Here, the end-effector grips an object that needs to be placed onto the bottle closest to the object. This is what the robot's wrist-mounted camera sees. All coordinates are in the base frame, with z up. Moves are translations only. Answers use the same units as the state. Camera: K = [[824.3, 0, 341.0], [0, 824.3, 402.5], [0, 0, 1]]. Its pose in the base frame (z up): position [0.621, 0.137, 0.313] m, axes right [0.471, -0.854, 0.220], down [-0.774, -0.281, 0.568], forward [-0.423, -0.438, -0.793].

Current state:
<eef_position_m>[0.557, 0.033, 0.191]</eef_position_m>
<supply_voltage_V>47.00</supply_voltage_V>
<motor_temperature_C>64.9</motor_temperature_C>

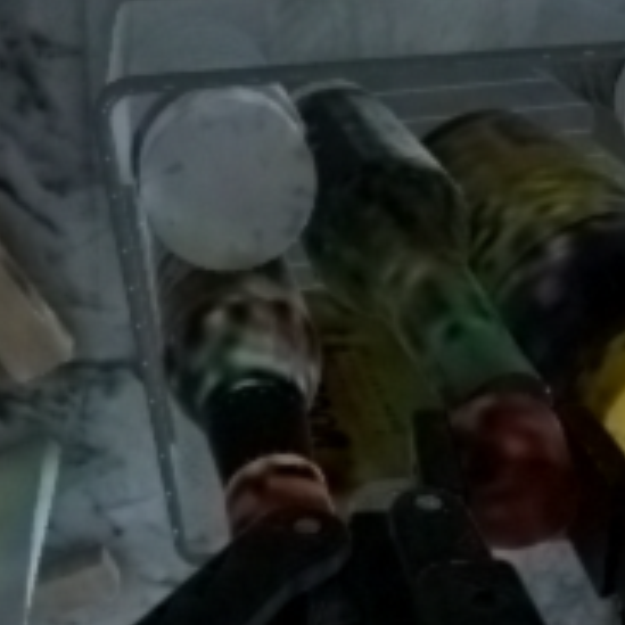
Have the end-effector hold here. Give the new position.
[0.557, 0.033, 0.191]
